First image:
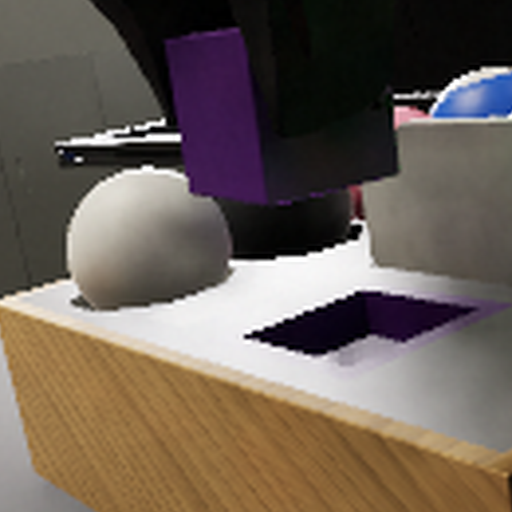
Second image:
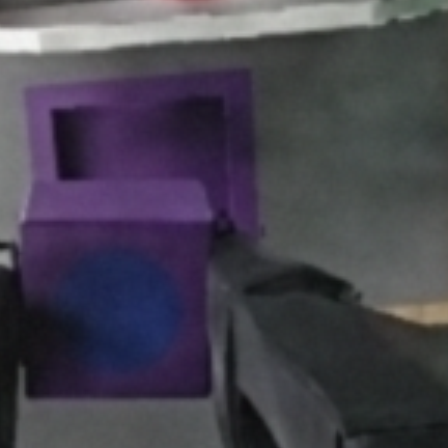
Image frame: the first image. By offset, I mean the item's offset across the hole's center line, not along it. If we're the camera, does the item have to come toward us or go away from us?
toward us
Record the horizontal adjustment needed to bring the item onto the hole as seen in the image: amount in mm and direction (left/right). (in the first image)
5.9 mm right
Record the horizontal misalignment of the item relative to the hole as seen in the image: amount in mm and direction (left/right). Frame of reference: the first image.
5.9 mm left
